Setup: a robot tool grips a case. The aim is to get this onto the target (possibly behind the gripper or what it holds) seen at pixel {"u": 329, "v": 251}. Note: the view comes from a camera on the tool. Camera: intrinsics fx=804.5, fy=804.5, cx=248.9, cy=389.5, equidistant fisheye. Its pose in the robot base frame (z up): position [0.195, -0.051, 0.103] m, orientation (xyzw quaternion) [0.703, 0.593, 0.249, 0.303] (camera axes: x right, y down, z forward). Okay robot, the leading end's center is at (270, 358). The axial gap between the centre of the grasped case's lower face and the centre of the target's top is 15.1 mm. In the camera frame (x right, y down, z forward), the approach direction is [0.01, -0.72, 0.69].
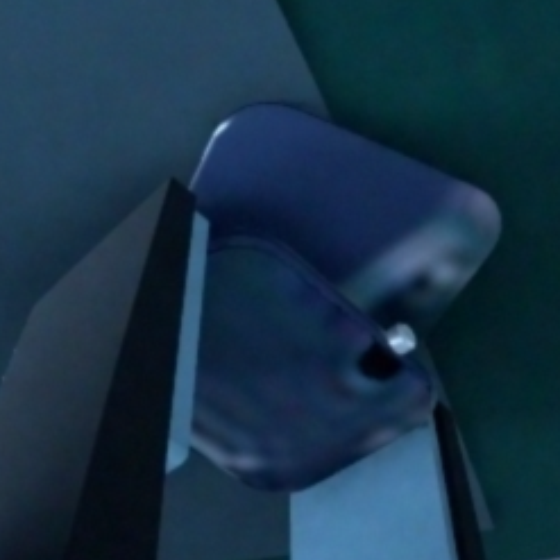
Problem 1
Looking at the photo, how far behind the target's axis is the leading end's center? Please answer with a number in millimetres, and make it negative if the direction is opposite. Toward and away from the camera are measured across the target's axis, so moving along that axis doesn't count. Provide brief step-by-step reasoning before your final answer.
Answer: Leading end at (270, 358), target at (329, 251)
Gap along the axis ≈ 15.1 mm
Pushed straight on, it lands at (269, 291)
Its miss has a component of 36.6 px away from the viewer
Scale that way ≈ 5.12 px/mm
Offset = 36.6 / 5.12 = 7.1 mm
Answer: +7.1
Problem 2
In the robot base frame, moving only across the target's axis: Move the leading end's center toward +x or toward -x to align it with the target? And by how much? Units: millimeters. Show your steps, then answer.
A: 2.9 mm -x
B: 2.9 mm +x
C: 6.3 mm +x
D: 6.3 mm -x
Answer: Move to the right ≈ 9.6 mm, along [0.08, 1.00, 0.00]
Move away from the viewer ≈ -7.1 mm, along [1.00, -0.08, 0.00]
x: 9.6 × 0.08 + -7.1 × 1.0 = -6.3 mm
Answer: D
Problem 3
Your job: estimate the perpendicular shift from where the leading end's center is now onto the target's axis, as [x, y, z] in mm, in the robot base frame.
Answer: [-6.3, 10.2, 0.0]
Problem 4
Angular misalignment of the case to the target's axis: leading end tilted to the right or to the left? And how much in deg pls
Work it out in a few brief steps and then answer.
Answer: Leading end at (270, 358)
10 mm back along its center line: (269, 410)
If it were straight, that would be at (270, 410)
The difference has a component of 1.0 px to the left
At about 7.43 px/mm, that's 1.0 / 7.43 = 0.1 mm
Its tail end leans asin(0.1 / 10) = 1° that way, so its leading end points to the right
Answer: 1 deg right
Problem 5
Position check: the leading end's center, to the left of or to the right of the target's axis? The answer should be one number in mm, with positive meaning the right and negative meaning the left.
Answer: -9.6
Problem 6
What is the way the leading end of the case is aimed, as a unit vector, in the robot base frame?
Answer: [0.00, 0.01, -1.00]
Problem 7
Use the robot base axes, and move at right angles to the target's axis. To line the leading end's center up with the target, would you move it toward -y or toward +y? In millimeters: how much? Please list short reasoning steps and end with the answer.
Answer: Move to the right ≈ 9.6 mm, along [0.08, 1.00, 0.00]
Move away from the viewer ≈ -7.1 mm, along [1.00, -0.08, 0.00]
y: 9.6 × 1.0 + -7.1 × -0.08 = 10.2 mm
Answer: 10.2 mm +y
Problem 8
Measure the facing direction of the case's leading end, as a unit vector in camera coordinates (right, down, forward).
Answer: [0.02, -0.72, 0.69]
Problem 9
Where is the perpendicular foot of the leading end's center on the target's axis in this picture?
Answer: (336, 317)
